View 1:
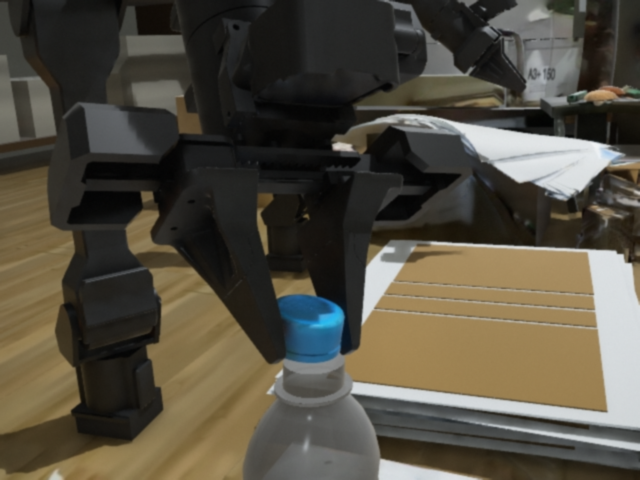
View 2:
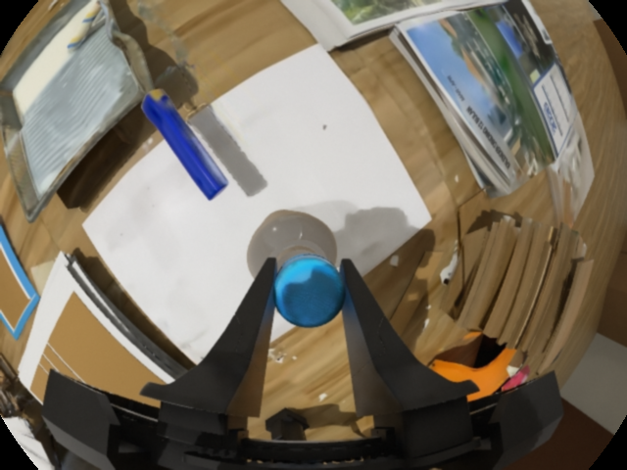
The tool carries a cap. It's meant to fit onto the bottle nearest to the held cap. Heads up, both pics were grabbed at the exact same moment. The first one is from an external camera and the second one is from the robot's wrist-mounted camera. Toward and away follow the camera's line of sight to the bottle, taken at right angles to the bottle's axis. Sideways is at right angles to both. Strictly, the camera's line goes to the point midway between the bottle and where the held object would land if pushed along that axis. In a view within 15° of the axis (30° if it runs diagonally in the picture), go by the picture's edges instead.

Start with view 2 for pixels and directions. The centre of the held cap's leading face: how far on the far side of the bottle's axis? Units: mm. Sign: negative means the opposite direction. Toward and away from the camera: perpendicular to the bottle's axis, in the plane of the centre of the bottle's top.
+4.7
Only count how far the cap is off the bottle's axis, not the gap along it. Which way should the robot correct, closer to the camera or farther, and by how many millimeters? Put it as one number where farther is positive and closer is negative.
-4.7 mm
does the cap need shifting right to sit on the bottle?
no
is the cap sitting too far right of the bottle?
yes
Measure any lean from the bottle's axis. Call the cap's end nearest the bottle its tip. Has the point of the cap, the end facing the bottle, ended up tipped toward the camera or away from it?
Away from it
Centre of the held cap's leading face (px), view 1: [302, 343]
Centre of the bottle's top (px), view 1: [314, 359]
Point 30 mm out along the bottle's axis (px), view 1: [310, 292]
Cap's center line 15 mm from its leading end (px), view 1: [307, 311]
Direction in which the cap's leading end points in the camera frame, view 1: [-0.14, 0.94, 0.32]
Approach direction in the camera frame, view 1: [0.04, 0.96, 0.28]
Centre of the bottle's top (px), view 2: [299, 274]
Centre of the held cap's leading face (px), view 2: [308, 286]
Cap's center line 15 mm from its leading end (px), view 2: [310, 294]
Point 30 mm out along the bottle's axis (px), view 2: [311, 299]
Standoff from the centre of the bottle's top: 6.8 mm
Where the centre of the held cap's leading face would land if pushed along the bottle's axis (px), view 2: [305, 281]
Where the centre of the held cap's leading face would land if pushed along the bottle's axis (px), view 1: [303, 358]
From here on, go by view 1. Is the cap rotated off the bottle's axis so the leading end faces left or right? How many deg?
Left, 10°
